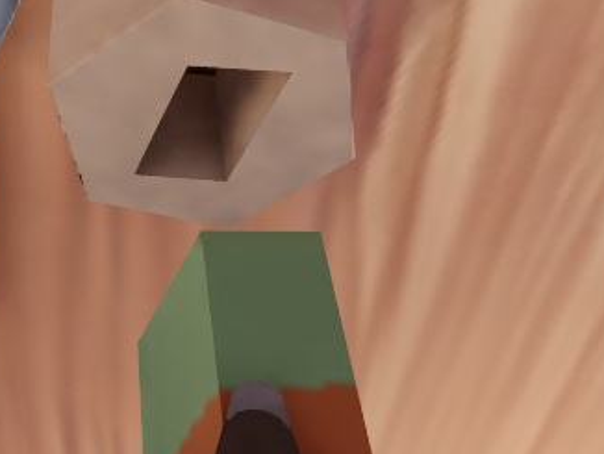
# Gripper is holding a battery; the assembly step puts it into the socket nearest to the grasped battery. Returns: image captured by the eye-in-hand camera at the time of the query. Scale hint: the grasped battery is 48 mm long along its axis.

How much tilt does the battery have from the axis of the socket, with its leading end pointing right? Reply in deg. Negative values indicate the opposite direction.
-1
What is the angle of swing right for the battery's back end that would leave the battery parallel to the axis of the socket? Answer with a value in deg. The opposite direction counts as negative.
-1
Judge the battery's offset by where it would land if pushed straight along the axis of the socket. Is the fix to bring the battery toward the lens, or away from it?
Away from the lens, 1.9 mm.
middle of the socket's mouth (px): [210, 125]
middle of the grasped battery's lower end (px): [225, 288]
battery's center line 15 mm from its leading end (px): [237, 381]
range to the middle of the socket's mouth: 16.6 cm
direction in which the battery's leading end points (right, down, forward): [-0.13, -0.67, 0.73]
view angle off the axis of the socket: 44°
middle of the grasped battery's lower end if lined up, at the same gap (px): [228, 296]
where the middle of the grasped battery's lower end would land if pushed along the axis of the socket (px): [208, 117]
